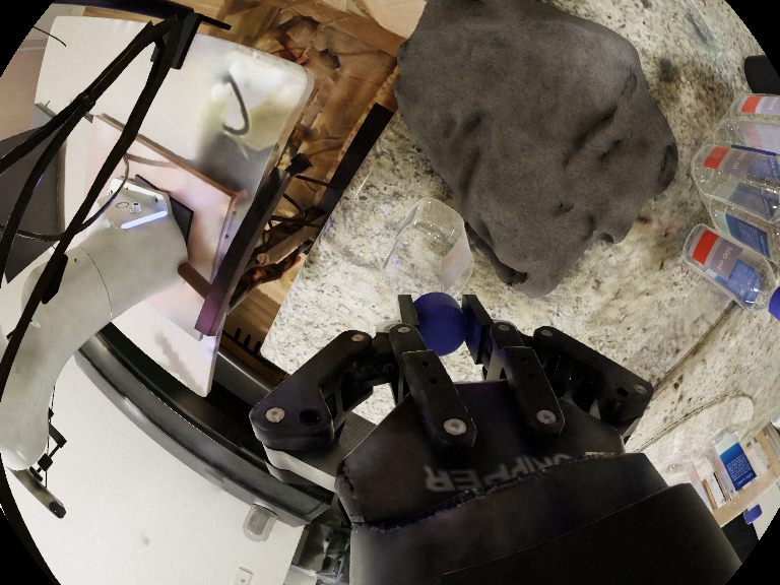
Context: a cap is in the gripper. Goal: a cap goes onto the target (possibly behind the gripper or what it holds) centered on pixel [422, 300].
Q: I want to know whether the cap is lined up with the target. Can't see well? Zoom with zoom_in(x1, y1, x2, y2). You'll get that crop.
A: zoom_in(380, 270, 510, 400)
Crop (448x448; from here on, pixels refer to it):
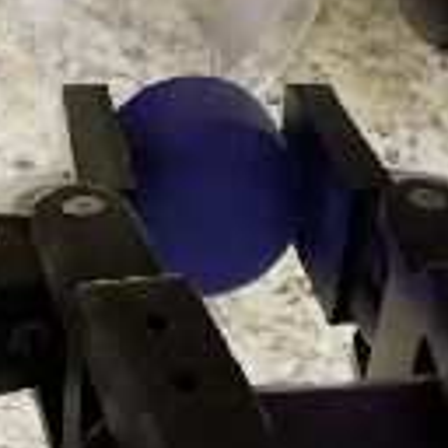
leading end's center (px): (187, 162)
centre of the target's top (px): (147, 103)
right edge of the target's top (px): (220, 111)
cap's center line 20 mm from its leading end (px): (211, 223)
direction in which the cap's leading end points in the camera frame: [-0.05, -0.38, 0.92]
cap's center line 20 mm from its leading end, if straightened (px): (181, 233)
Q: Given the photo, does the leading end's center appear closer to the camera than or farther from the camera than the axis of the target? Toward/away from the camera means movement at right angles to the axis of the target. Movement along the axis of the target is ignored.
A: farther
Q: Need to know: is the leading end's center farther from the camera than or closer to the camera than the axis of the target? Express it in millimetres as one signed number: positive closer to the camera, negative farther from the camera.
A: -2.5
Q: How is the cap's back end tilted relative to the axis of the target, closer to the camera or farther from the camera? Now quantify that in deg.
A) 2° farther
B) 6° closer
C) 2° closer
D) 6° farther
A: B
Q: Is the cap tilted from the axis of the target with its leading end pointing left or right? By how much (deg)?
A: left, 12°
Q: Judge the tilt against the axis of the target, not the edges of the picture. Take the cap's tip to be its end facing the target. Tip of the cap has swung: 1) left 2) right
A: 1
